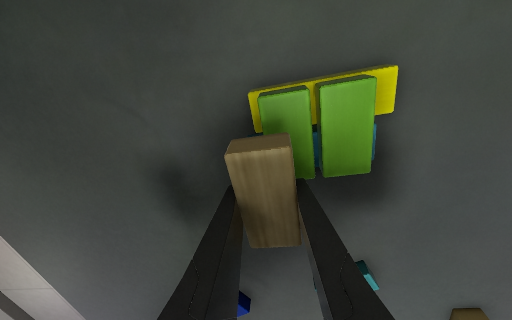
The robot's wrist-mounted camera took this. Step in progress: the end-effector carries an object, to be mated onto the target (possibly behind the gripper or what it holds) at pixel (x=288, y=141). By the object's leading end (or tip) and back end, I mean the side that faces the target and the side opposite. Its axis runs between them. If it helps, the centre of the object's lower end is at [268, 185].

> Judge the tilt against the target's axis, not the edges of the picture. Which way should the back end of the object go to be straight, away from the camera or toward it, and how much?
Toward the camera, 3 degrees.

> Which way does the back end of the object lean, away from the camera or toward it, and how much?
Away from the camera, 3 degrees.

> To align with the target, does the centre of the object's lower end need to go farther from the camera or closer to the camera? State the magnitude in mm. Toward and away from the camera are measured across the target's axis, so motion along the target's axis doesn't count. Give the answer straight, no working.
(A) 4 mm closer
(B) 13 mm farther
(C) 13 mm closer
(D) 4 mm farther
C

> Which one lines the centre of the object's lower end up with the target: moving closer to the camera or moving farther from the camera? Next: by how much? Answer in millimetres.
13 mm closer

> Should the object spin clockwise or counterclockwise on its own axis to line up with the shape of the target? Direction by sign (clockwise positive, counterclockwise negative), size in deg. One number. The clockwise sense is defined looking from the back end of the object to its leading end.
0

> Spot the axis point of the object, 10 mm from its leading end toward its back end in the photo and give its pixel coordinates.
[267, 198]

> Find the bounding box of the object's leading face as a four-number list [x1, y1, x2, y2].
[230, 130, 299, 226]

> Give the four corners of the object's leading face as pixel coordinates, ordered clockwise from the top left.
[230, 138], [289, 130], [299, 222], [253, 226]

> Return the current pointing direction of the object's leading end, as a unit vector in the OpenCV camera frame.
[0.08, -0.50, 0.86]

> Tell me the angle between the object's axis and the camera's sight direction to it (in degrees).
37

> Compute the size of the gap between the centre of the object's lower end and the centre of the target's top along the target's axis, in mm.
25

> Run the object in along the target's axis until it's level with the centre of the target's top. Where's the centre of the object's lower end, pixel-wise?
[270, 162]

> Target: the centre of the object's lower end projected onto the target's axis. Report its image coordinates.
[291, 162]

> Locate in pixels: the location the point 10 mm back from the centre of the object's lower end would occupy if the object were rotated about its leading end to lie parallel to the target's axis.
[267, 197]
